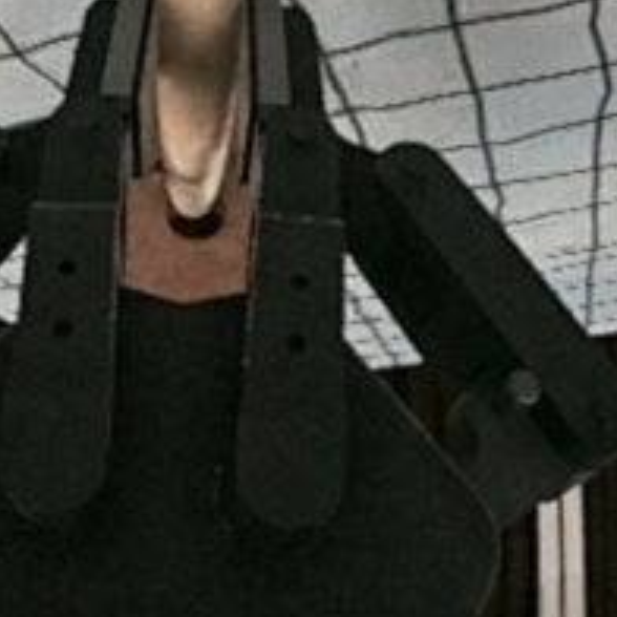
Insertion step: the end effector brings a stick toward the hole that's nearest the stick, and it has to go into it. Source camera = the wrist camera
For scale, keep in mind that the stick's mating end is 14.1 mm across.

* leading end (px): (193, 200)
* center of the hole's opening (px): (195, 212)
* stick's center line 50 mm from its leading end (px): (197, 81)
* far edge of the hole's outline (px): (195, 185)
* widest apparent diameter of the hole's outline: 62 px
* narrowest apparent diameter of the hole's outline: 55 px
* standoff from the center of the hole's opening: 2.4 mm
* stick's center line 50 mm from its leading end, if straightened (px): (191, 94)
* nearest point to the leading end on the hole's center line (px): (195, 208)
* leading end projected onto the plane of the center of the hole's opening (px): (193, 204)
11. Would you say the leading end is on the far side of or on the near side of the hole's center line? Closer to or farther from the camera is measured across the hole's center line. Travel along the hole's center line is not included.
far side
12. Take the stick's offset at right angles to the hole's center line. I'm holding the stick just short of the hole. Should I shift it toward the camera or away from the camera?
I should shift it toward the camera.
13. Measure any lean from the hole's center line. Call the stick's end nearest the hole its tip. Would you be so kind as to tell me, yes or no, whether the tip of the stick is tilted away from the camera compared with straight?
No
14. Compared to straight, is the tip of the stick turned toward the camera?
Yes
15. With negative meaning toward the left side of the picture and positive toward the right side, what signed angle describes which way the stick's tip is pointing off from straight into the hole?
-2°
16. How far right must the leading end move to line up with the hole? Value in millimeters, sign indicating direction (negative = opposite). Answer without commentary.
0.7
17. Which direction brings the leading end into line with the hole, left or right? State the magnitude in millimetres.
right, 0.7 mm
